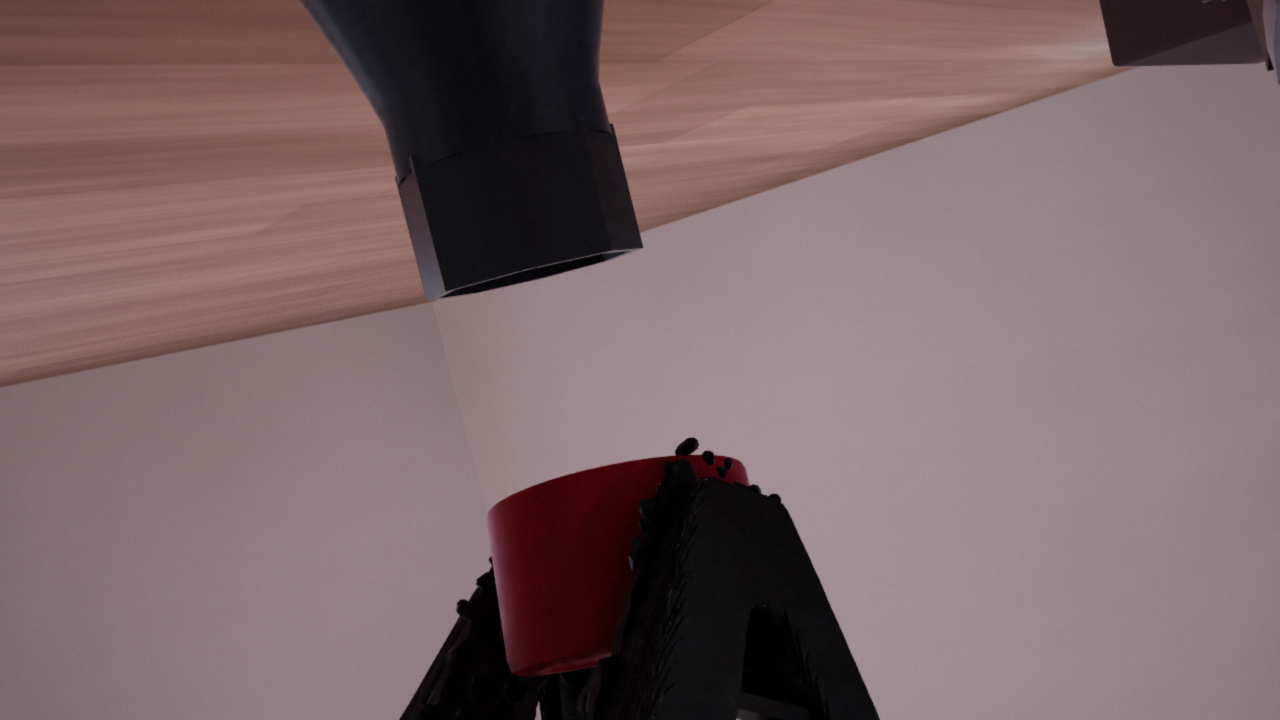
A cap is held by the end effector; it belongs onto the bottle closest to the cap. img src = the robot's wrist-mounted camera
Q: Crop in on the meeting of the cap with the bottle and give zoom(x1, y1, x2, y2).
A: zoom(270, 120, 870, 720)
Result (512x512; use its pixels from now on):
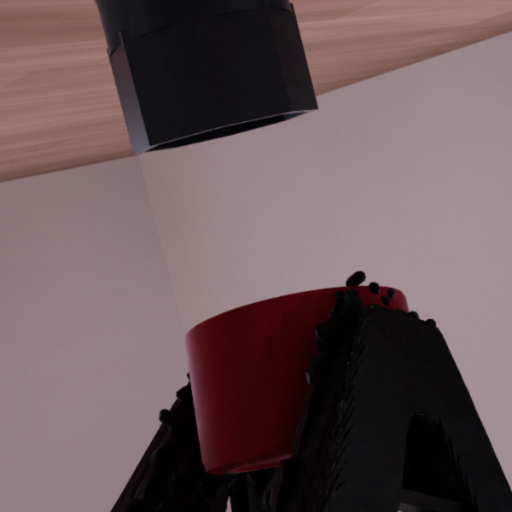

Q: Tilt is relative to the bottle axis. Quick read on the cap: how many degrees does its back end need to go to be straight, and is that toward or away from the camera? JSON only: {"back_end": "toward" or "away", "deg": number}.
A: {"back_end": "away", "deg": 21}

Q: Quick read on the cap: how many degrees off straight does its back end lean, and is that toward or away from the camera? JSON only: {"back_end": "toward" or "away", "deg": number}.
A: {"back_end": "toward", "deg": 21}

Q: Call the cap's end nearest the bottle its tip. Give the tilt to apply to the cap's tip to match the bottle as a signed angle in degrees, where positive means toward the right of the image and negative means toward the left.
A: -3°

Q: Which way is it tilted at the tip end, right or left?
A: right

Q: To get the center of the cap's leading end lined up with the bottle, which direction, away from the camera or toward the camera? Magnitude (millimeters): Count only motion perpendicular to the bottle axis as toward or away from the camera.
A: Unclear from this view: probably between 5 mm toward and 5 mm away. I'd look again from closer, or from another side.

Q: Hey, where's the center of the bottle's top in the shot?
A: (226,132)

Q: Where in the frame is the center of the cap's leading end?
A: (295,317)

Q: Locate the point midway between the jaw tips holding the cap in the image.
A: (311,339)

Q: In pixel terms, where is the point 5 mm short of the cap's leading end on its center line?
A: (302,352)

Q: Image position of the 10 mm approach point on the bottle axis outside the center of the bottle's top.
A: (243,200)

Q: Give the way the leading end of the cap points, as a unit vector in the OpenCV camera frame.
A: [-0.19, -0.93, 0.32]

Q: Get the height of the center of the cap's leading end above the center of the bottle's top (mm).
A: 28 mm

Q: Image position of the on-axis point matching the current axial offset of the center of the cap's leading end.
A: (274,323)

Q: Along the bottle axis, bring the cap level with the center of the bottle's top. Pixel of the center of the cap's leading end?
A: (248,126)
